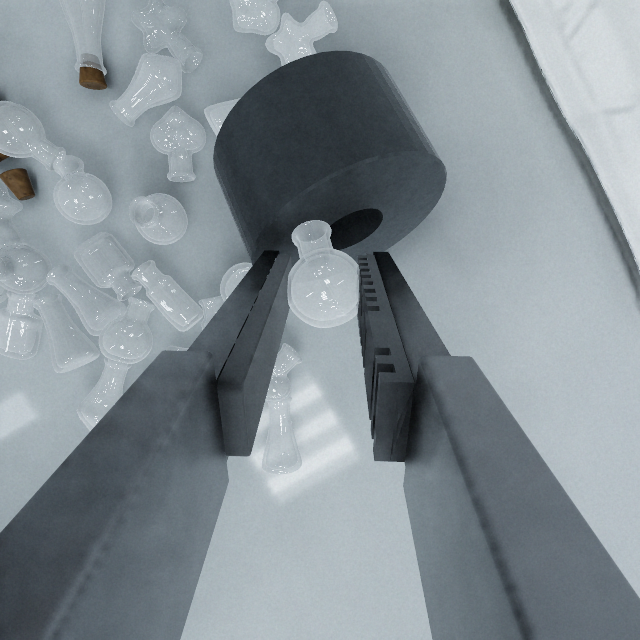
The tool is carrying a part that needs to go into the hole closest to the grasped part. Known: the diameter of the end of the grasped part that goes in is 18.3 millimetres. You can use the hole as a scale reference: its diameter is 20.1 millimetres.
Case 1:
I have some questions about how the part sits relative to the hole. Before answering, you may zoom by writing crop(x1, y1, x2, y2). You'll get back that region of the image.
crop(130, 70, 450, 390)
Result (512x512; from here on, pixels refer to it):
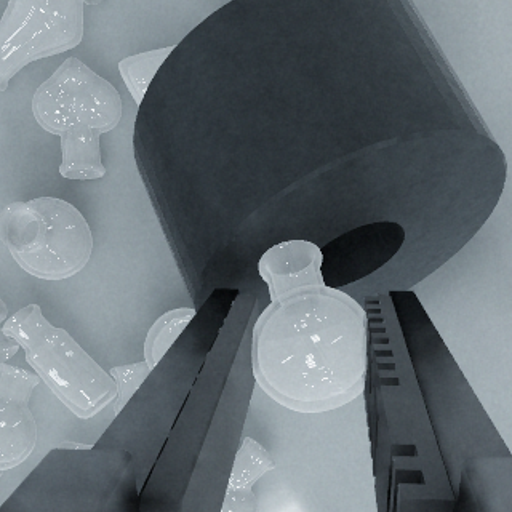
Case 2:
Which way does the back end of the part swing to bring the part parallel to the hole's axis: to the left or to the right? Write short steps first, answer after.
Leading end at (289, 258)
20 mm back along its center line: (319, 375)
If it were straight, that would be at (341, 372)
The difference has a component of 19.9 px to the left
At about 6.97 px/mm, that's 19.9 / 6.97 = 2.9 mm
Its back end leans asin(2.9 / 20) = 8° that way, so its leading end points to the right
Final answer: right
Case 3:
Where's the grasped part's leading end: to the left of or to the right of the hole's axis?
left
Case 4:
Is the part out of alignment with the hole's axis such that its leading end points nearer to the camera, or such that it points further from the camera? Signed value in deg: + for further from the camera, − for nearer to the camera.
7
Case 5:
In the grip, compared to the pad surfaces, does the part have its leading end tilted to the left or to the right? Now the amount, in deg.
left, 15°
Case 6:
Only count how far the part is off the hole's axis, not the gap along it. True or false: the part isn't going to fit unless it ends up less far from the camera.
False
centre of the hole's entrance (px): (353, 258)
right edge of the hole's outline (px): (405, 231)
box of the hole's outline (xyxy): [300, 221, 404, 290]
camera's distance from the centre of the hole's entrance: 11.5 cm
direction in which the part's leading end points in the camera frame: [-0.23, -0.91, 0.35]
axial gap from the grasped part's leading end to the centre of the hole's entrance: 2.7 mm
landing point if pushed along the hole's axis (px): (282, 244)
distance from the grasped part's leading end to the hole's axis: 18.9 mm
